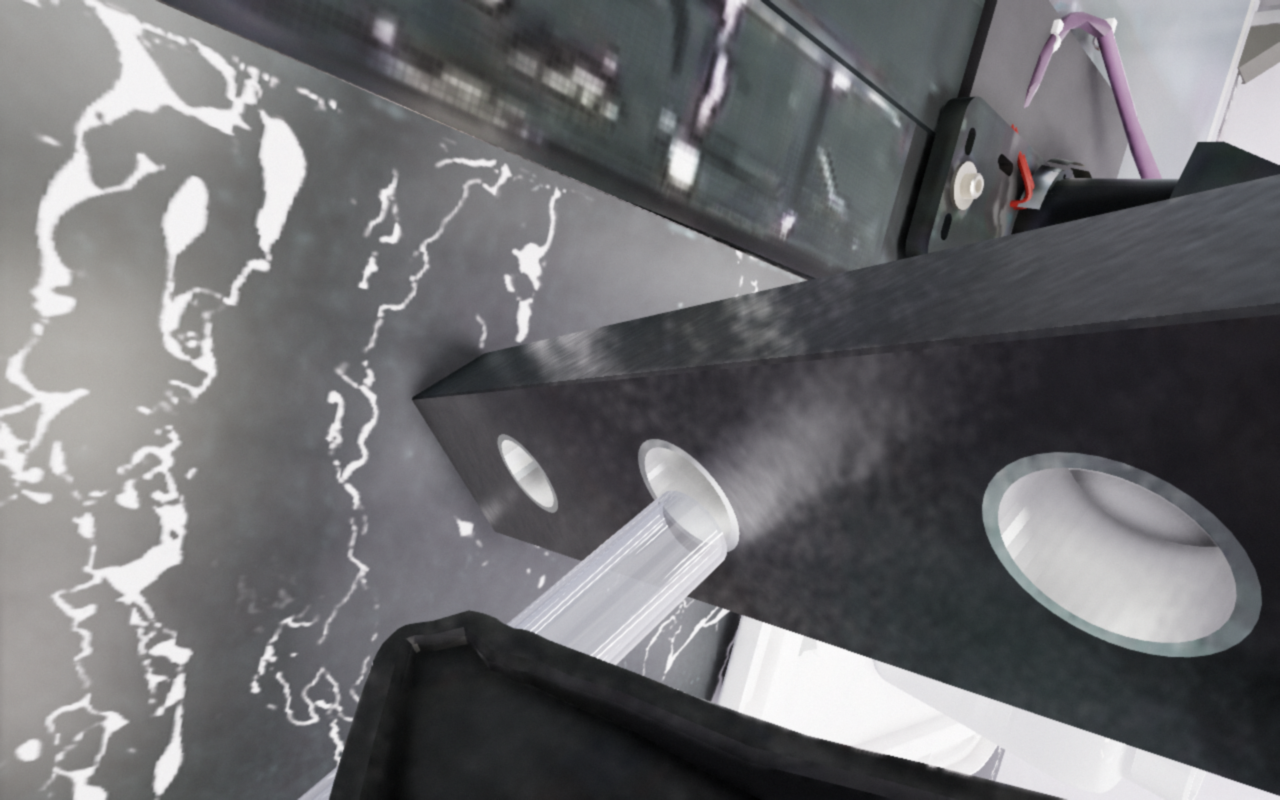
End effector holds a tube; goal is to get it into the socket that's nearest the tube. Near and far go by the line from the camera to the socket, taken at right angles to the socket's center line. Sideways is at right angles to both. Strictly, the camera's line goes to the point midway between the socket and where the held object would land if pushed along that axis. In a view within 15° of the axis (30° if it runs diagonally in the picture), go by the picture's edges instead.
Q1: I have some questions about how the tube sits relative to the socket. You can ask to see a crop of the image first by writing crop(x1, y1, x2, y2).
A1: crop(490, 390, 840, 740)
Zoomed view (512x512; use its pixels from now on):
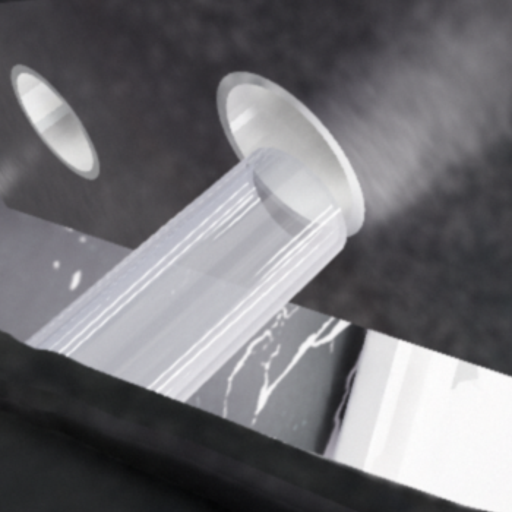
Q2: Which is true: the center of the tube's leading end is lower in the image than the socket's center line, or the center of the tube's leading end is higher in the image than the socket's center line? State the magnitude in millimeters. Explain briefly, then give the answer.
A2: Leading end at (294, 202), socket at (287, 156)
Gap along the axis ≈ 2.0 mm
Pushed straight in, it lands at (309, 189)
Its miss has a component of 39.6 px toward the bottom of the picture
Scale that way ≈ 10.76 px/mm
Offset = 39.6 / 10.76 = 3.7 mm
Answer: 3.7 mm lower
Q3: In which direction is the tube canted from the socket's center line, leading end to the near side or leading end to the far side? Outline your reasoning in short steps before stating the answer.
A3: If it were straight, the tube would be seen about 65° from end-on
It's seen about 60° from end-on
Its rear end leans 65 - 60 = 5° to the near side, so its leading end points to the far side
Answer: Far side
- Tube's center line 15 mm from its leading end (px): (182, 303)
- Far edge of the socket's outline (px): (261, 180)
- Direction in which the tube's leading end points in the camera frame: [0.68, -0.49, 0.55]
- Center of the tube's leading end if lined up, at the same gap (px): (272, 168)
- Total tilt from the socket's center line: 6°
